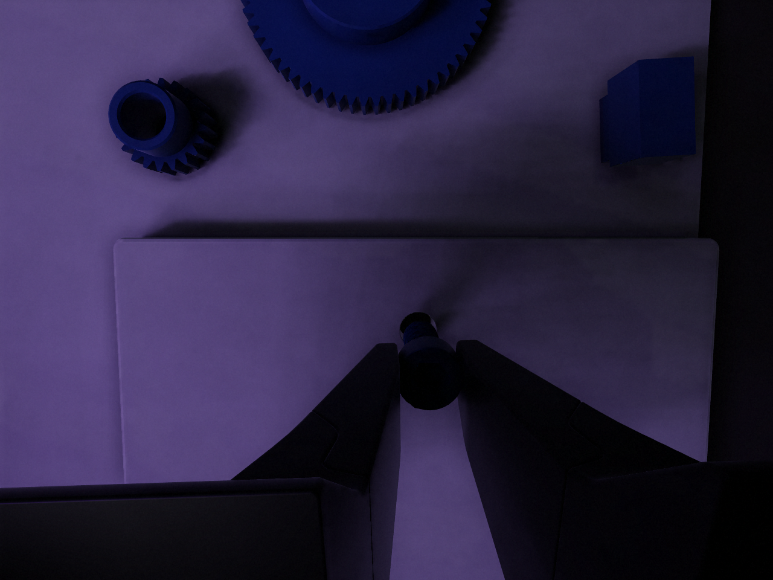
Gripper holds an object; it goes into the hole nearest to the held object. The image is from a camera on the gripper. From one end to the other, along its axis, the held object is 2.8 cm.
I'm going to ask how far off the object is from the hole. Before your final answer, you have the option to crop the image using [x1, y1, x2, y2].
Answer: [370, 280, 470, 380]
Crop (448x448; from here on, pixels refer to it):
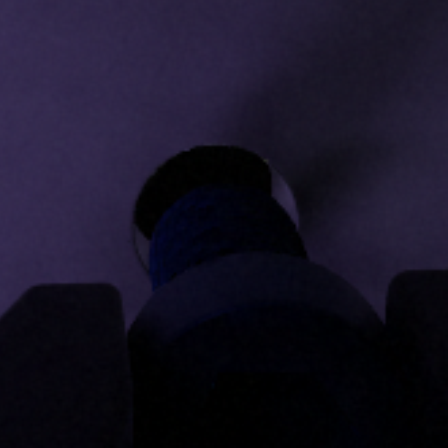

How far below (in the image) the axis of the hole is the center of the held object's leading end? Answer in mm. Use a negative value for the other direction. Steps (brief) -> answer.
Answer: Leading end at (224, 252), hole at (215, 226)
Gap along the axis ≈ 5.3 mm
Pushed straight in, it lands at (216, 235)
Its miss has a component of 9.8 px down in the image
Scale that way ≈ 17.73 px/mm
Offset = 9.8 / 17.73 = 0.6 mm
So: 0.6

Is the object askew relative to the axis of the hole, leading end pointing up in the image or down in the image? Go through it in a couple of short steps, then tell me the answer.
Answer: Leading end at (224, 252)
20 mm back along its center line: (254, 374)
If it were straight, that would be at (258, 332)
The difference has a component of 42.2 px down in the image
At about 21.64 px/mm, that's 42.2 / 21.64 = 2.0 mm
Its rear end leans asin(2.0 / 20) = 6° that way, so its leading end points up in the image
So: up
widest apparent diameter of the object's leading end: 153 px
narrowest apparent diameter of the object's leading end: 146 px
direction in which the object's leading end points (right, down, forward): [-0.01, -0.19, 0.98]
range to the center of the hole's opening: 13.6 cm
